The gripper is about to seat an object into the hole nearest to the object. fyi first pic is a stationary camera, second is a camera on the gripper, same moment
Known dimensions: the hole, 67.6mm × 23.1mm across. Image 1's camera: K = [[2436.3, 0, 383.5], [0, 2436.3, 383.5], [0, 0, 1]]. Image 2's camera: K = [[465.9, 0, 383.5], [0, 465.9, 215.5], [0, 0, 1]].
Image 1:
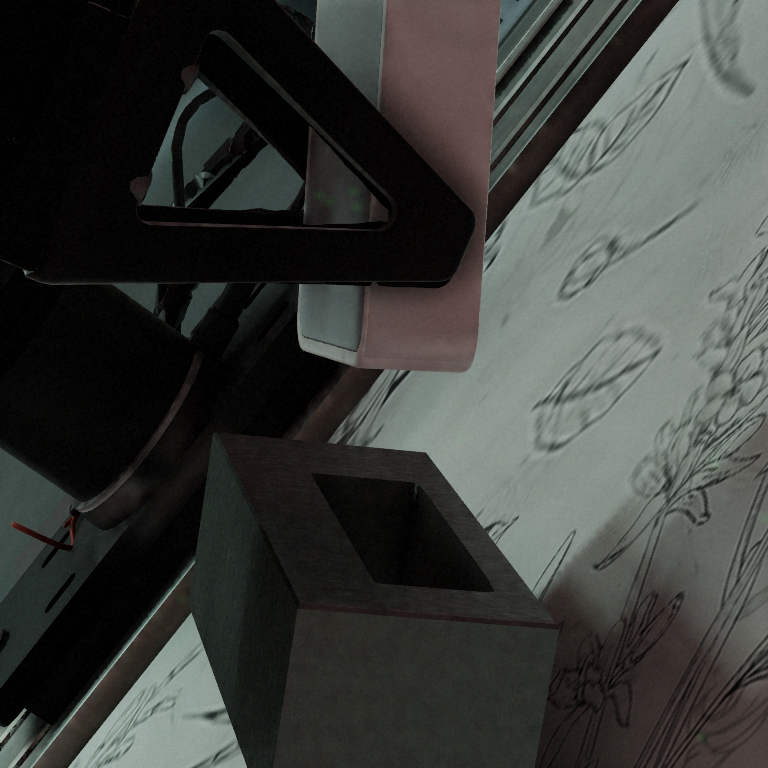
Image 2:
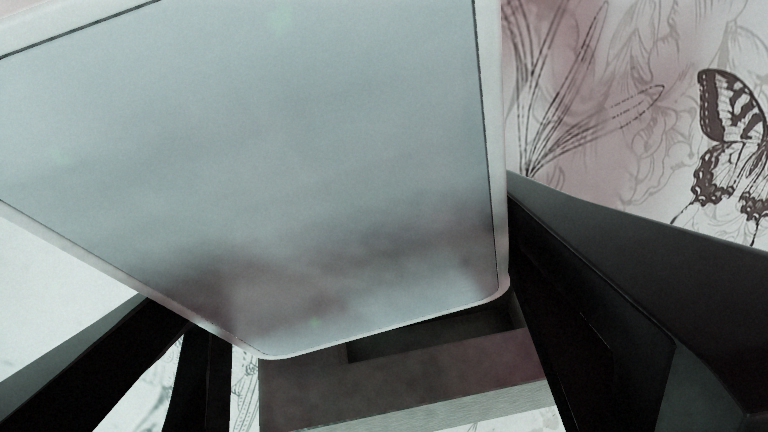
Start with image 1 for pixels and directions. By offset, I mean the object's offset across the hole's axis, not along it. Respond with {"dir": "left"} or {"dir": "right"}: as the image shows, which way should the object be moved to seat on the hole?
{"dir": "right"}
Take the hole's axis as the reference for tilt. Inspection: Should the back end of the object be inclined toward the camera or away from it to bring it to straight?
The back end should be inclined 10° toward the camera.
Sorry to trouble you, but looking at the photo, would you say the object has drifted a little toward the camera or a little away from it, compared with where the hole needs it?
away
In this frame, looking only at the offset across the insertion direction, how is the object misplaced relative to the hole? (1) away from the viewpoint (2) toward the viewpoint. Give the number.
1
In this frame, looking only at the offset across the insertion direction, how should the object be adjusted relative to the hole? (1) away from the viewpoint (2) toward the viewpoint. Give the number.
2
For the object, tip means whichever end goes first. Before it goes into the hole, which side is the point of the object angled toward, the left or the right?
It's angled toward the right.
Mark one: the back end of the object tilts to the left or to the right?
left
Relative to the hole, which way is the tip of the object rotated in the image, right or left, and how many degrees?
Right, 6 degrees
